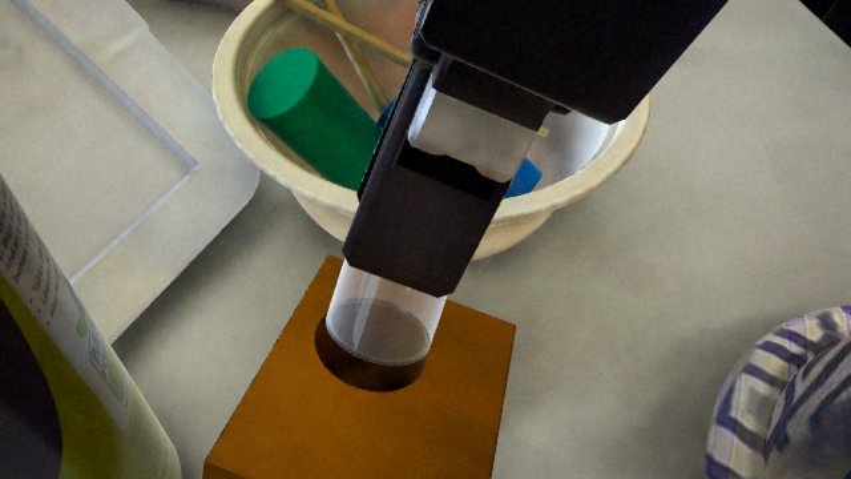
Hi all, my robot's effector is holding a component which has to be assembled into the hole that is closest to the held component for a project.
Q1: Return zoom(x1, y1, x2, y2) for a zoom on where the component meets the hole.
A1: zoom(260, 210, 490, 440)
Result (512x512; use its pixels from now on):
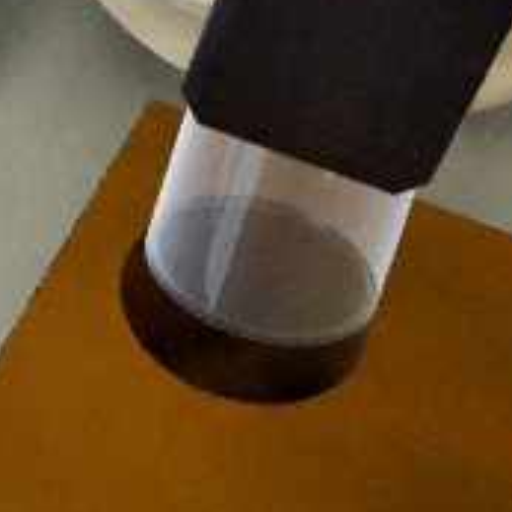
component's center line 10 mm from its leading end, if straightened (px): (288, 193)

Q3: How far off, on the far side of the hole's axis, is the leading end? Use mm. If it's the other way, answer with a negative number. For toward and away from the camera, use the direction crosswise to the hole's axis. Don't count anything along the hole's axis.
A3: 2.4

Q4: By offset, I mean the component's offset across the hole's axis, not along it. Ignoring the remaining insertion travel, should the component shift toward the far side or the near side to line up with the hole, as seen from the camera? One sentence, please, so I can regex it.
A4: It should shift toward the near side.
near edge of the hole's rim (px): (214, 395)
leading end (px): (263, 266)
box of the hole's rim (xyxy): [120, 205, 372, 403]
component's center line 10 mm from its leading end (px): (291, 181)
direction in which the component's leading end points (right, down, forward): [-0.29, 0.85, 0.43]
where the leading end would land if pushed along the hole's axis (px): (257, 282)
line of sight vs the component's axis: 56°
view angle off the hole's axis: 43°
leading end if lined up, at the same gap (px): (254, 282)

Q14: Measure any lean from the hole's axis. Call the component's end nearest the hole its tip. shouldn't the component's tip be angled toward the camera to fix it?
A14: no

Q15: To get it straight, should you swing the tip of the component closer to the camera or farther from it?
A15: farther
